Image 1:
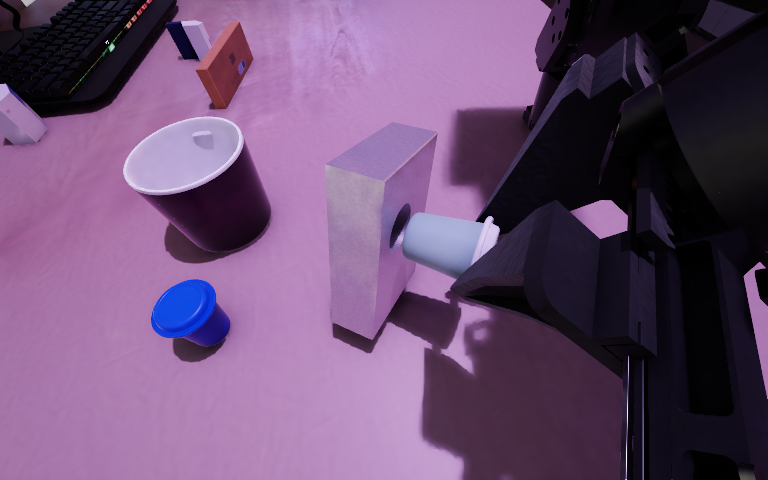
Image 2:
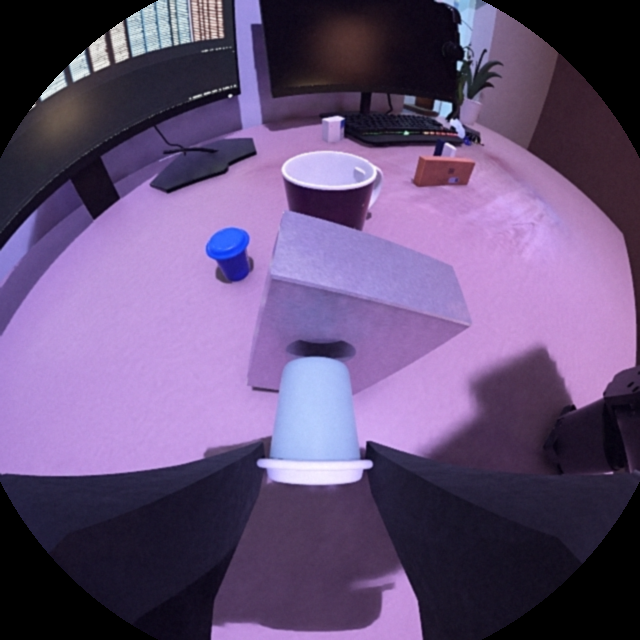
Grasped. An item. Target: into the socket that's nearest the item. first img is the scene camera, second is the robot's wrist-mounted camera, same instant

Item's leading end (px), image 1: (410, 234)
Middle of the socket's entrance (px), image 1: (400, 228)
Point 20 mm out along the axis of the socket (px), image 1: (436, 240)
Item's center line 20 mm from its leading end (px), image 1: (447, 245)
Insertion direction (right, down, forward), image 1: [-0.90, -0.31, 0.31]
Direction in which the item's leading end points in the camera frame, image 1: [-0.90, -0.28, 0.33]
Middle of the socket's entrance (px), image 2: (320, 353)
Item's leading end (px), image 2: (315, 368)
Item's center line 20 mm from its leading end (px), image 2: (315, 420)
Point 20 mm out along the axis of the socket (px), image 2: (319, 403)
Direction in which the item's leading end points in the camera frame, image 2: [0.00, -0.84, 0.55]
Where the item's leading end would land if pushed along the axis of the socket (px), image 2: (316, 353)
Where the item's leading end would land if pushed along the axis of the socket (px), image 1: (399, 231)

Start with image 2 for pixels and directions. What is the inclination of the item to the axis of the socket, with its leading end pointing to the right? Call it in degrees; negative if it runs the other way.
-1

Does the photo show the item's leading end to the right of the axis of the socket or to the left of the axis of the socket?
Left

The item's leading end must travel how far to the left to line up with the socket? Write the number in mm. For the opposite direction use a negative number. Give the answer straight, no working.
-1.7

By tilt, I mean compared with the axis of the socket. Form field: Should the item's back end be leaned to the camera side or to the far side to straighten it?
The back end should be leaned 2° to the far side.
